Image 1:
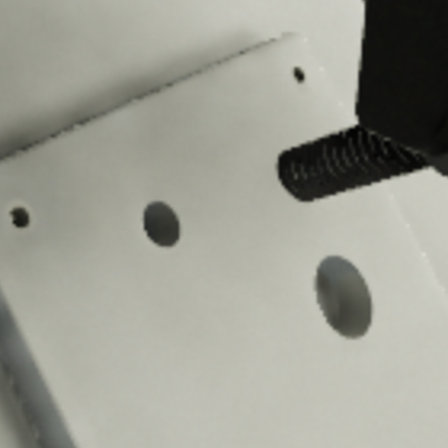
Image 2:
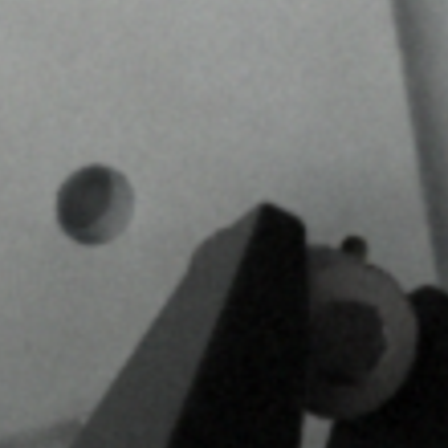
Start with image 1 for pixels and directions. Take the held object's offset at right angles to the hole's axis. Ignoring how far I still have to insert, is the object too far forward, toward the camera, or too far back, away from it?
It's too far forward.
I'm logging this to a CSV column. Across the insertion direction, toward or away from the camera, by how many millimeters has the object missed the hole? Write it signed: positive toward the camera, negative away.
4.2
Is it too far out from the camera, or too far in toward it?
Too far in toward the camera, 4.2 mm.
